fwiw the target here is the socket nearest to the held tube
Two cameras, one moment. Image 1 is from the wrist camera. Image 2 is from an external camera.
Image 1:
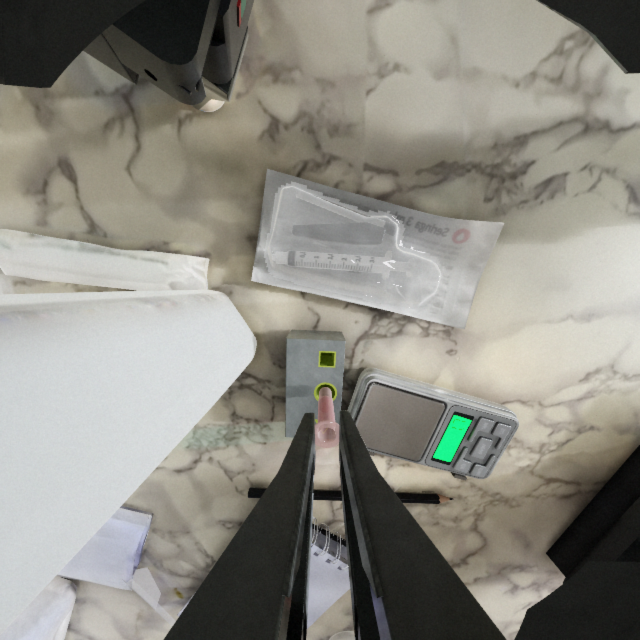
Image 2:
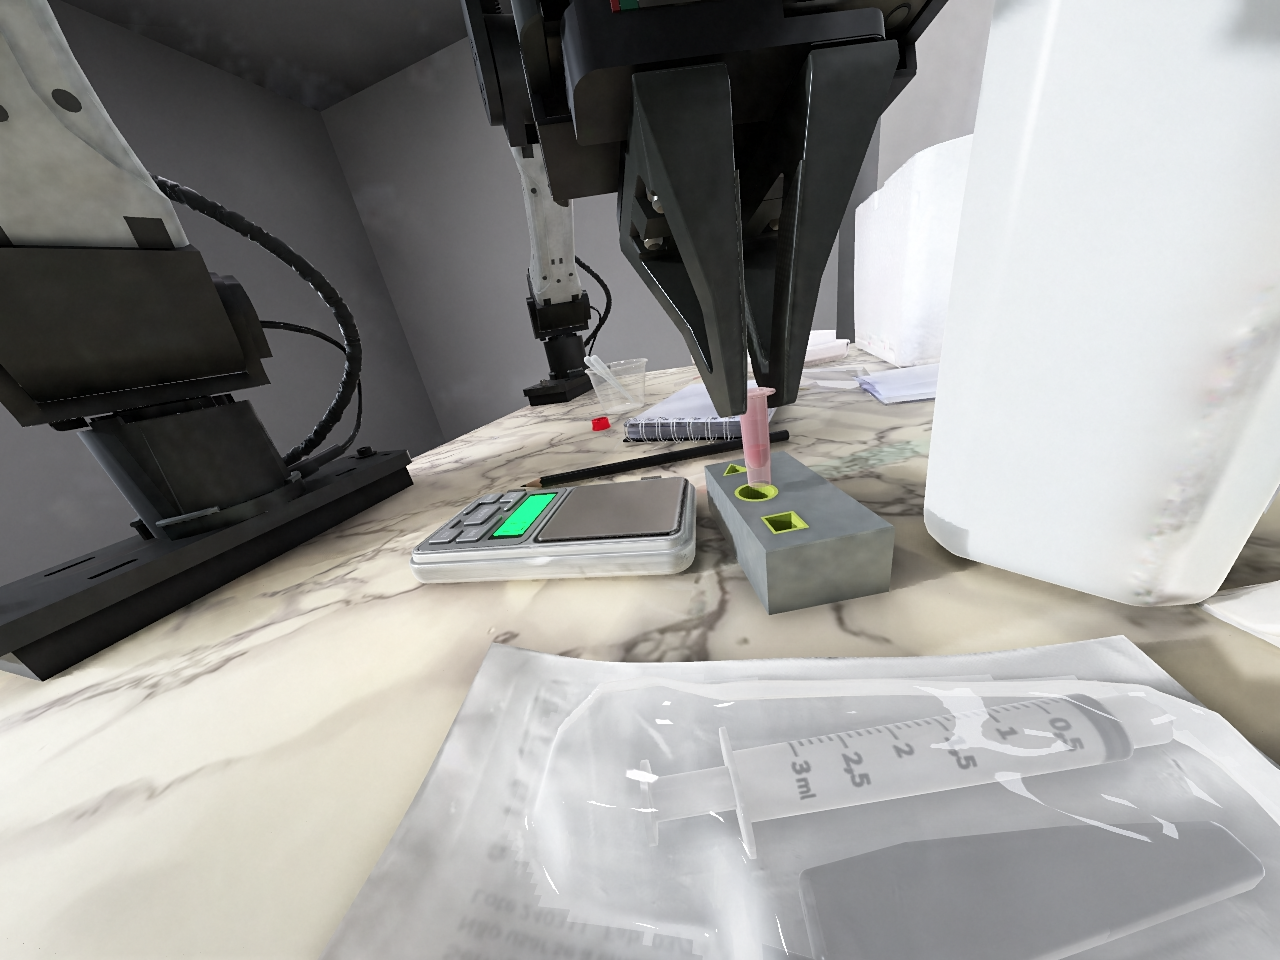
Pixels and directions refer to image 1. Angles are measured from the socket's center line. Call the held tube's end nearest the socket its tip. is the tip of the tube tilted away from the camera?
no
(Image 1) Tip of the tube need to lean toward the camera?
No
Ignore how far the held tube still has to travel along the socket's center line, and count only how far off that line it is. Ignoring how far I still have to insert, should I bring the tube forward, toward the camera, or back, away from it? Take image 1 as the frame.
I should bring it back.
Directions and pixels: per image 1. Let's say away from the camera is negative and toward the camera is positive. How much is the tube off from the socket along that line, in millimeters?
+3.3 mm
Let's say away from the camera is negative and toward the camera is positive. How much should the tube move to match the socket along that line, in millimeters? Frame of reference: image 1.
-3.3 mm
